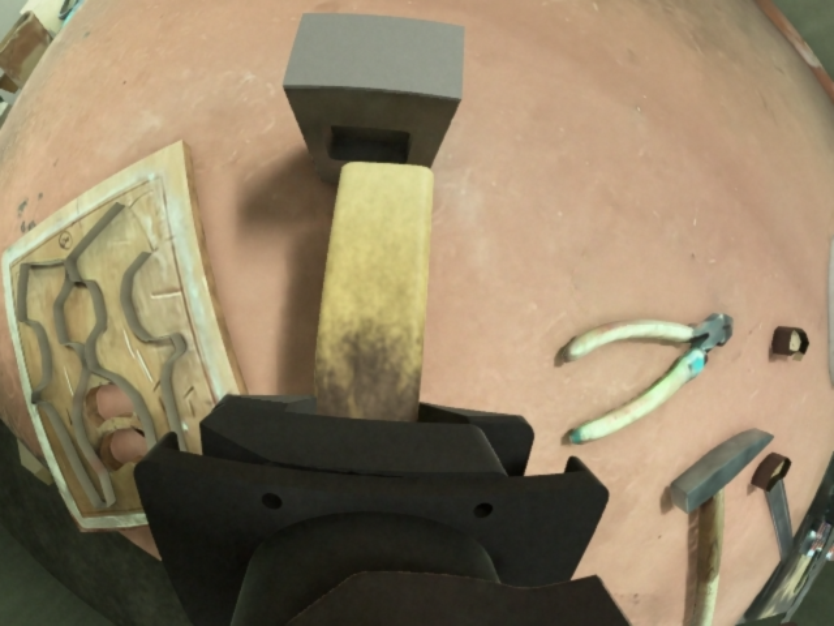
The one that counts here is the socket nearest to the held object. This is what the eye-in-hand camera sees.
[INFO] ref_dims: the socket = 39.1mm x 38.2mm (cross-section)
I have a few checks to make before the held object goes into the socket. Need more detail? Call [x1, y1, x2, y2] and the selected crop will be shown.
[190, 60, 590, 460]
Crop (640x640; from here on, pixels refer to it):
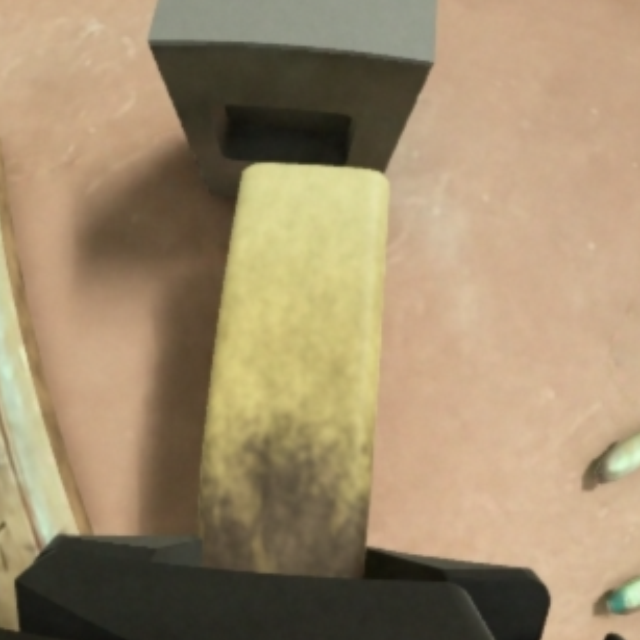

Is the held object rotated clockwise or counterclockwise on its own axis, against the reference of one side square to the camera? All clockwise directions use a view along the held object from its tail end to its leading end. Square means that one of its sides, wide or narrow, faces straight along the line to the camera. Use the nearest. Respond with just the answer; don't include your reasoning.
counterclockwise

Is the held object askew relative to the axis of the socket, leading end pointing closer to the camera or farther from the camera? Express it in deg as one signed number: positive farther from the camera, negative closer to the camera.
1

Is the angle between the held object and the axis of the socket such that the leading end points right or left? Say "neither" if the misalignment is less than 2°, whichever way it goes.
neither

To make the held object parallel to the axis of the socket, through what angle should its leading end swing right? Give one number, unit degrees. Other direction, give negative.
-1

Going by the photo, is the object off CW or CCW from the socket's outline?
It's off 7° CCW.

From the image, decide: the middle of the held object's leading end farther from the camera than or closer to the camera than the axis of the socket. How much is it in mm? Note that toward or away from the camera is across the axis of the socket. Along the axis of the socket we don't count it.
2.2 mm closer
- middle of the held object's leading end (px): (320, 188)
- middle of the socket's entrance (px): (283, 138)
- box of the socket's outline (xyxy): [206, 103, 359, 169]
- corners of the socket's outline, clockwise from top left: (206, 103), (359, 115), (345, 169), (223, 159)
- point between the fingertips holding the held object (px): (285, 562)
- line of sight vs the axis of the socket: 66°
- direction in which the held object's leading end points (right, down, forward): [0.09, -1.00, 0.00]
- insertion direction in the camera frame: [0.08, -1.00, -0.02]
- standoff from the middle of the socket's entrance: 14.8 mm
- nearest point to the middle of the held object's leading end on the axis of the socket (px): (277, 187)
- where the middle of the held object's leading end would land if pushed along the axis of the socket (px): (325, 139)
